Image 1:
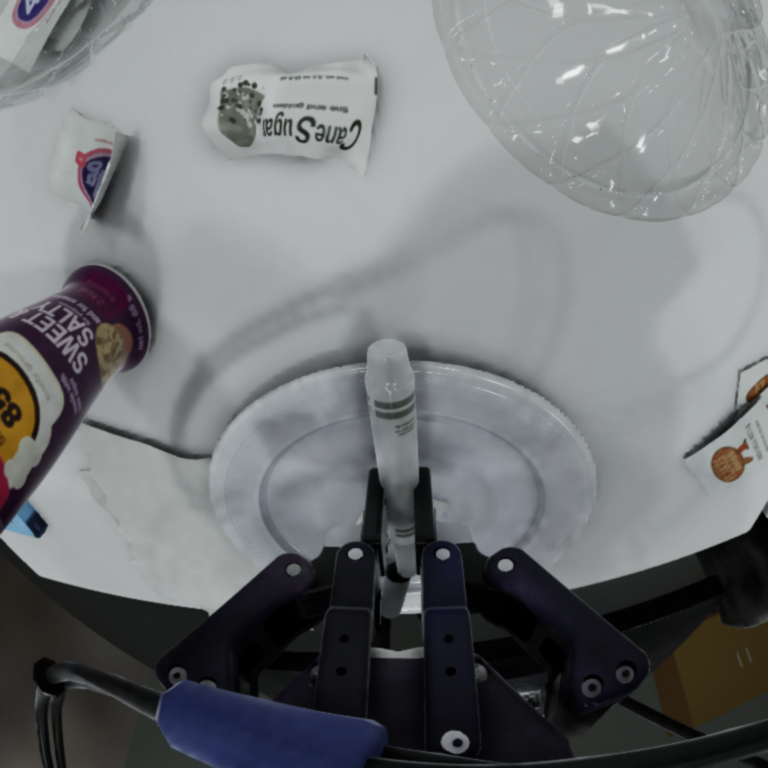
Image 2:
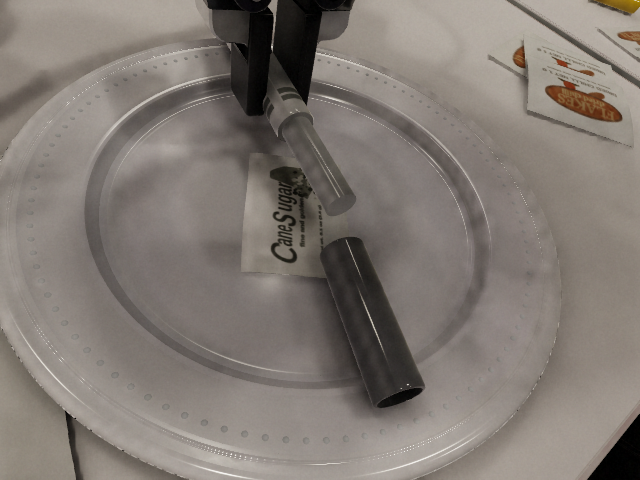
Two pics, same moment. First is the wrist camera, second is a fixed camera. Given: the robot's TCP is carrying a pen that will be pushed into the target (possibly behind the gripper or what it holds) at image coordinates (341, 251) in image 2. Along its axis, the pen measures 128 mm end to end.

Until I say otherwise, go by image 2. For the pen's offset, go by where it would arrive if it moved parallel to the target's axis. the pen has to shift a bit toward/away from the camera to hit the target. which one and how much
away, 4 mm
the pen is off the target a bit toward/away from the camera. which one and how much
toward, 4 mm
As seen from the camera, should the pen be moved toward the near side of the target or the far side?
far
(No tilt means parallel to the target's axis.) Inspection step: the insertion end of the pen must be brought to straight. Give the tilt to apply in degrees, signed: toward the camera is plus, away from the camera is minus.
10°
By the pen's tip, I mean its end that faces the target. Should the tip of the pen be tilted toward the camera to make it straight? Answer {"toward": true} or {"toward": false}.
{"toward": true}
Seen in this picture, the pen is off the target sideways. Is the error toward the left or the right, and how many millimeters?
Toward the right, 5 mm
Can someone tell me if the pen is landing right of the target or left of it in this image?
It's landing right of it.
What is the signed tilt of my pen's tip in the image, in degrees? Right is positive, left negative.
6°
